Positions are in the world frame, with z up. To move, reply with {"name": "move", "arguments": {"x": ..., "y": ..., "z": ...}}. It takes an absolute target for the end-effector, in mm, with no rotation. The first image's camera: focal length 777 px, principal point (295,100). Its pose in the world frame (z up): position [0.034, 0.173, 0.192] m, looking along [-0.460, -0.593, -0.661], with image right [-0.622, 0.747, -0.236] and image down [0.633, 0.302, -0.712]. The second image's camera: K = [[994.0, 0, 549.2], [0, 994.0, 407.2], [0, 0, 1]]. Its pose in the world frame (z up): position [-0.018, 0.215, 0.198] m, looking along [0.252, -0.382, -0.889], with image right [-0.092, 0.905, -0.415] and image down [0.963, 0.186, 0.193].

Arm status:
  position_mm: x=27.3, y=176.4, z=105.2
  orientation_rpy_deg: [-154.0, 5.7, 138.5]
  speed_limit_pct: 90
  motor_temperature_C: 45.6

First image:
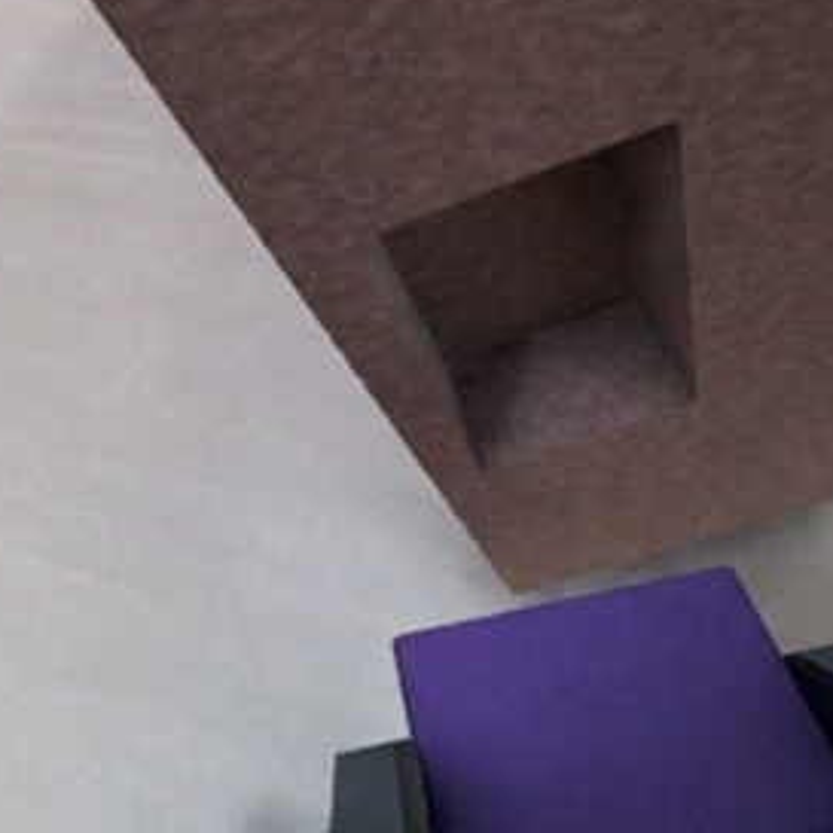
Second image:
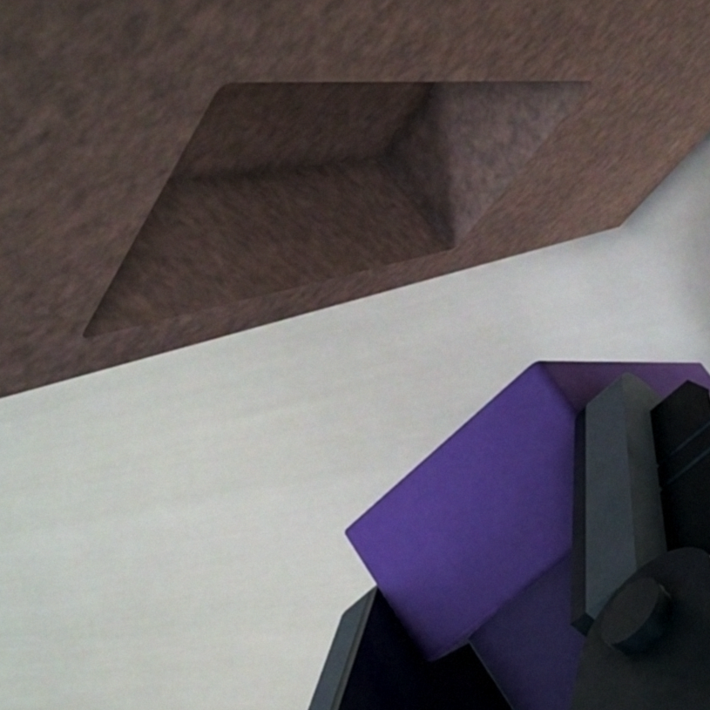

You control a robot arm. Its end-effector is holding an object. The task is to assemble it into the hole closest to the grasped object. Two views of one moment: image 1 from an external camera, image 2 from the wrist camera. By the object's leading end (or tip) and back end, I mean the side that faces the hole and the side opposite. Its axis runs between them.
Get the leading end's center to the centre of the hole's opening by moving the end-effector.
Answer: {"name": "move", "arguments": {"x": -3.9, "y": 162.0, "z": 129.0}}

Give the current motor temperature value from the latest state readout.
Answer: 45.6 C

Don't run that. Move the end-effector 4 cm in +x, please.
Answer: {"name": "move", "arguments": {"x": 67.3, "y": 176.4, "z": 105.2}}
